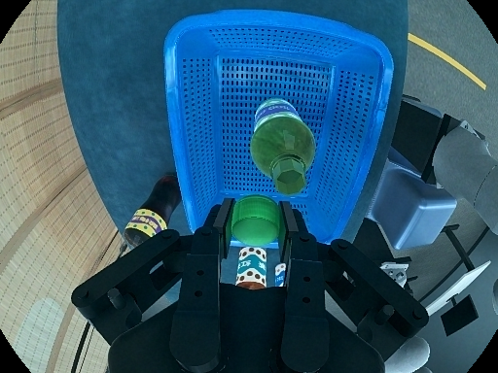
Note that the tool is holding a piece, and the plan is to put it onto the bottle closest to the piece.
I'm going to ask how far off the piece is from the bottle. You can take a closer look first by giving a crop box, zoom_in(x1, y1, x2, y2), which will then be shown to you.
zoom_in(170, 100, 320, 250)
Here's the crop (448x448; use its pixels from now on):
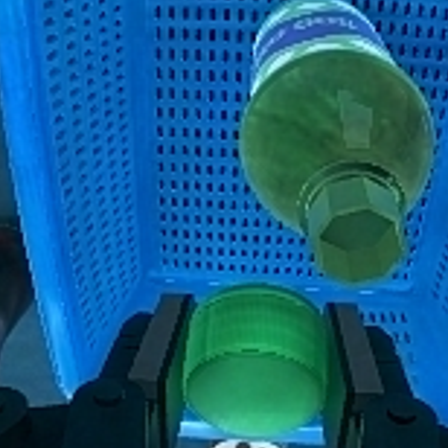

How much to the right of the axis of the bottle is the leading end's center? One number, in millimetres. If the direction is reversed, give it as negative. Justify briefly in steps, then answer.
Leading end at (258, 334), bottle at (359, 247)
Gap along the axis ≈ 24.0 mm
Pushed straight on, it lands at (261, 270)
Its miss has a component of 100.1 px to the left
Scale that way ≈ 3.99 px/mm
Offset = 100.1 / 3.99 = 25.1 mm
Answer: -25.1

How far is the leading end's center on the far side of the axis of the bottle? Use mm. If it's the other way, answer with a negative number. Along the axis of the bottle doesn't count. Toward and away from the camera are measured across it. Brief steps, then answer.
Leading end at (258, 334), bottle at (359, 247)
Gap along the axis ≈ 24.0 mm
Pushed straight on, it lands at (261, 270)
Its miss has a component of 16.2 px further from the camera
Scale that way ≈ 3.28 px/mm
Offset = 16.2 / 3.28 = 4.9 mm
Answer: 4.9

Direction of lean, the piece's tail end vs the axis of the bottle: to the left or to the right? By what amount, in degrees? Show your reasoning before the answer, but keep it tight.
Leading end at (258, 334)
10 mm back along its center line: (255, 368)
If it were straight, that would be at (256, 366)
The difference has a component of 0.9 px to the left
At about 4.75 px/mm, that's 0.9 / 4.75 = 0.2 mm
Its tail end leans asin(0.2 / 10) = 1° that way, so its leading end points to the right
Answer: 1 deg left
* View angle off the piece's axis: 46 deg
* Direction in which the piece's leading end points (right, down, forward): [0.07, -0.62, 0.78]
